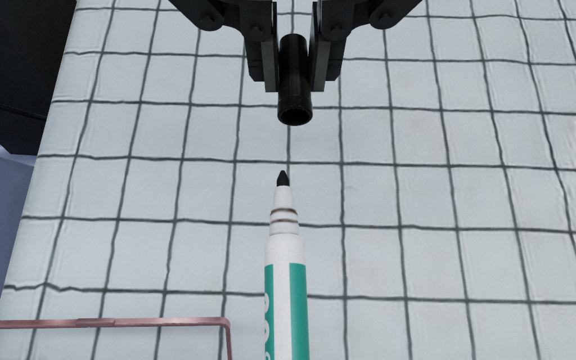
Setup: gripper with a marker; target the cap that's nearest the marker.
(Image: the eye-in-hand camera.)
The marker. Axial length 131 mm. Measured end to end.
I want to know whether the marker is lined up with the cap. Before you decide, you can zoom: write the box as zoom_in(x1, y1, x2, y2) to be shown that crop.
zoom_in(190, 80, 350, 240)
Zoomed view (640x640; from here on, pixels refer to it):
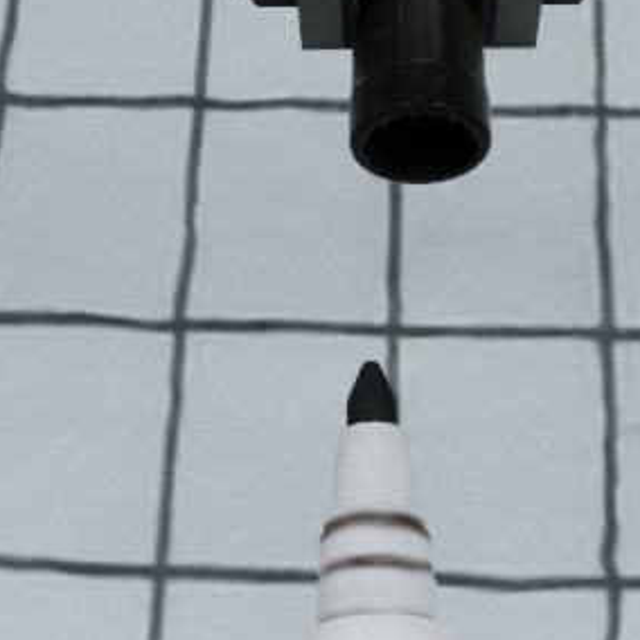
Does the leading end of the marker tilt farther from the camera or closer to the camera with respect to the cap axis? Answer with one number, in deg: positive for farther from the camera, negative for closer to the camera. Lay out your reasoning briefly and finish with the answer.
If it were straight, the marker would be seen about 62° from end-on
It's seen about 67° from end-on
Its rear end leans 67 - 62 = 5° farther from the camera, so its leading end points closer to the camera
Final answer: -5
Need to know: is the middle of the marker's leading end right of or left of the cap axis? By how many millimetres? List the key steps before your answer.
Leading end at (370, 362), cap at (420, 148)
Gap along the axis ≈ 28.2 mm
Pushed straight in, it lands at (367, 139)
Its miss has a component of 52.4 px left
Scale that way ≈ 8.92 px/mm
Offset = 52.4 / 8.92 = 5.9 mm
Final answer: 5.9 mm left
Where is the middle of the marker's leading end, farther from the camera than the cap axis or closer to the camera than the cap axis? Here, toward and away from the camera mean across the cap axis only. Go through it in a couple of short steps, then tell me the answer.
Leading end at (370, 362), cap at (420, 148)
Gap along the axis ≈ 28.2 mm
Pushed straight in, it lands at (367, 139)
Its miss has a component of 10.2 px closer to the camera
Scale that way ≈ 5.03 px/mm
Offset = 10.2 / 5.03 = 2.0 mm
Final answer: closer
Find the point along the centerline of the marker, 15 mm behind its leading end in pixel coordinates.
(374, 496)
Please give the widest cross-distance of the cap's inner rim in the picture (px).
114
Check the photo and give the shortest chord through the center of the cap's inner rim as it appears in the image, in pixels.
63
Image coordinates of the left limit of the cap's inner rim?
(363, 149)
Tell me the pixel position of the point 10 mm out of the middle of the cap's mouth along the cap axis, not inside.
(422, 223)
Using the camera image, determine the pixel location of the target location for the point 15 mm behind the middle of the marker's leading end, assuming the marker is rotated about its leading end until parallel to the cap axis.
(372, 492)
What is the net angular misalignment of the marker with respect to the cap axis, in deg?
4
